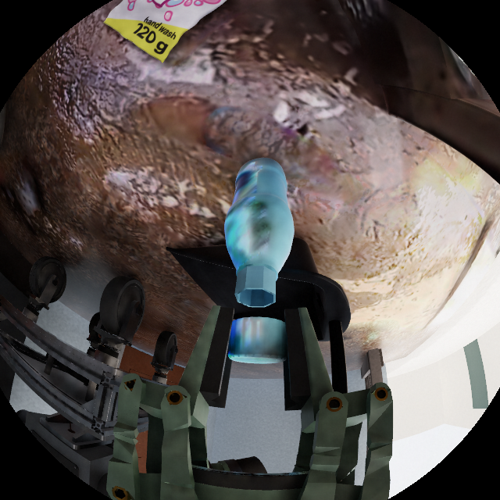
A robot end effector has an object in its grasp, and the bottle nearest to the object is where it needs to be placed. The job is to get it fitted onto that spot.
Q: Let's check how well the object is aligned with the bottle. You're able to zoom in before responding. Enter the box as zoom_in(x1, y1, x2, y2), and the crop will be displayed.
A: zoom_in(190, 260, 330, 400)
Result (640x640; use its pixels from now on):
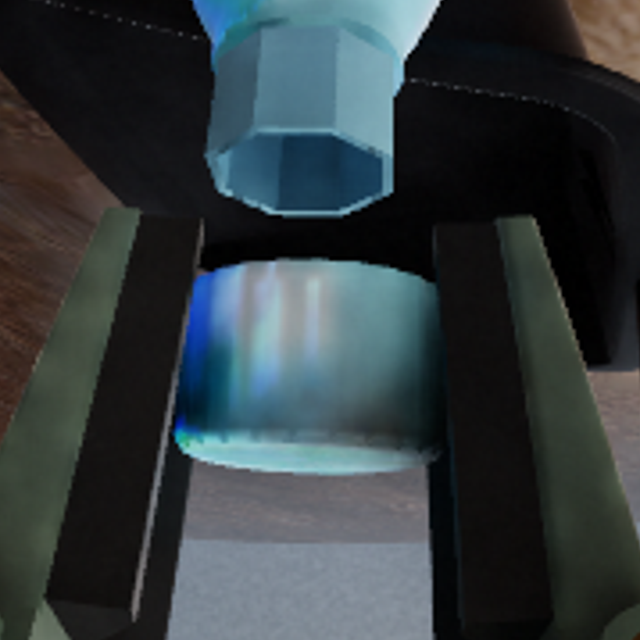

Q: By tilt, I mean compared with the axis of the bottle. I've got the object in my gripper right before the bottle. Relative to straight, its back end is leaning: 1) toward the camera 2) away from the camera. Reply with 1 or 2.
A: 2

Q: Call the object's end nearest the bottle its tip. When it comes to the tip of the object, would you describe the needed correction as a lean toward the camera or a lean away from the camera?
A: Away

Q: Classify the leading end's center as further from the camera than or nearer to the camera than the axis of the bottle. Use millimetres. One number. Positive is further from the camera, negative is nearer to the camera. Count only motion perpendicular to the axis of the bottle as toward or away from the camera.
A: -3.4

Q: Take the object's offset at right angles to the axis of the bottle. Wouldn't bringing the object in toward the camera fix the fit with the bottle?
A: No

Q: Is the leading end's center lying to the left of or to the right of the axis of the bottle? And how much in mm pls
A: 2.8 mm right
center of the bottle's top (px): (301, 175)
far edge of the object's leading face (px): (311, 334)
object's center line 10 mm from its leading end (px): (312, 380)
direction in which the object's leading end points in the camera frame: [0.05, -0.77, 0.63]
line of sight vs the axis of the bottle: 61°
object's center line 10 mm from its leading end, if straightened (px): (310, 379)
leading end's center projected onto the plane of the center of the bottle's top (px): (323, 164)
